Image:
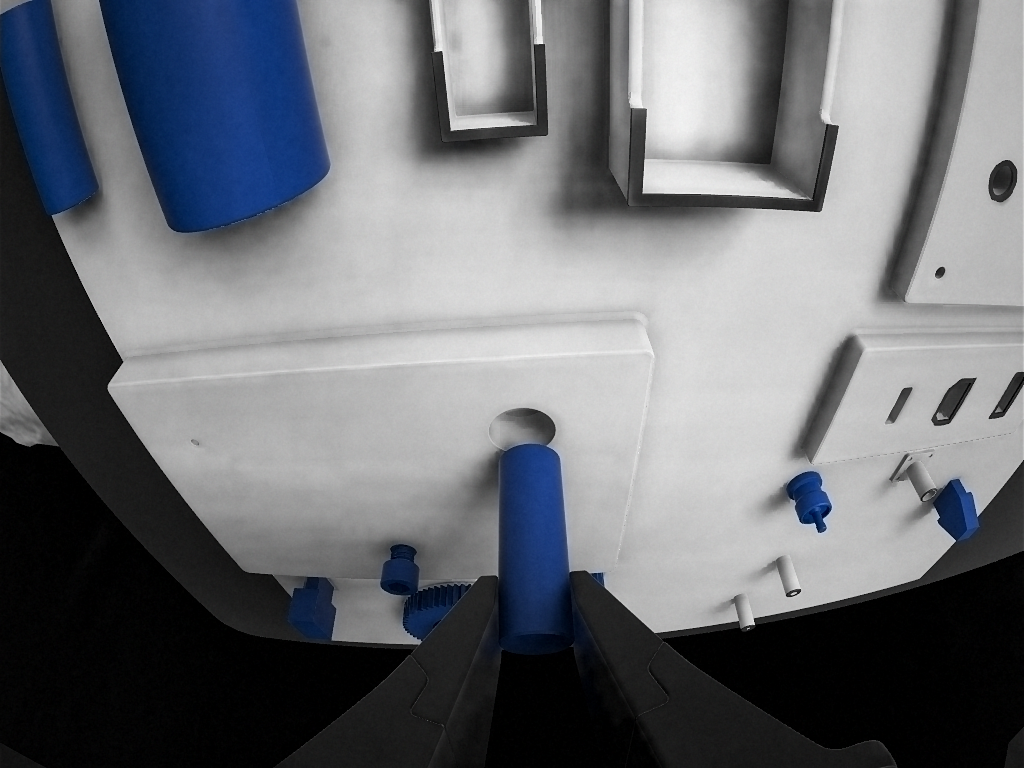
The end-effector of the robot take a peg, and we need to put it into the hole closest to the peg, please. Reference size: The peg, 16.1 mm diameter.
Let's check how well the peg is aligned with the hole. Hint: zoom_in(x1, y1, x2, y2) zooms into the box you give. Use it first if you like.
zoom_in(370, 340, 690, 660)
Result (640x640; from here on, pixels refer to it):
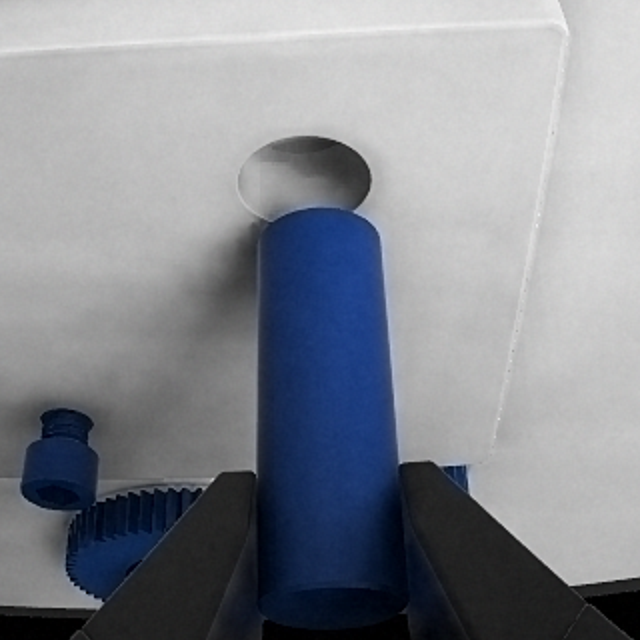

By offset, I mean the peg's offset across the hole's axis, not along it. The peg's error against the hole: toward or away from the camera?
Away

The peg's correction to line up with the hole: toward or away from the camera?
Toward

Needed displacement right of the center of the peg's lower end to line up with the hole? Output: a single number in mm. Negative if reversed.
-1.6

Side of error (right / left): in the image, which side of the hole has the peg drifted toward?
Right

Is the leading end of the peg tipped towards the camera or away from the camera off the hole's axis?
Towards
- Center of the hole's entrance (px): x=304, y=184
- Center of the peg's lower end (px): x=319, y=243
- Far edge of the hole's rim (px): x=306, y=227
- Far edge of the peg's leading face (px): x=320, y=279
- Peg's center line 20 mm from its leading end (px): x=324, y=374
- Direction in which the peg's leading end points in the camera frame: [-0.01, -0.69, 0.72]
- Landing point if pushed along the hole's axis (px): x=318, y=228
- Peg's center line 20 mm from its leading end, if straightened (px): x=325, y=372
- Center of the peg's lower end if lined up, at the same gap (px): x=304, y=200
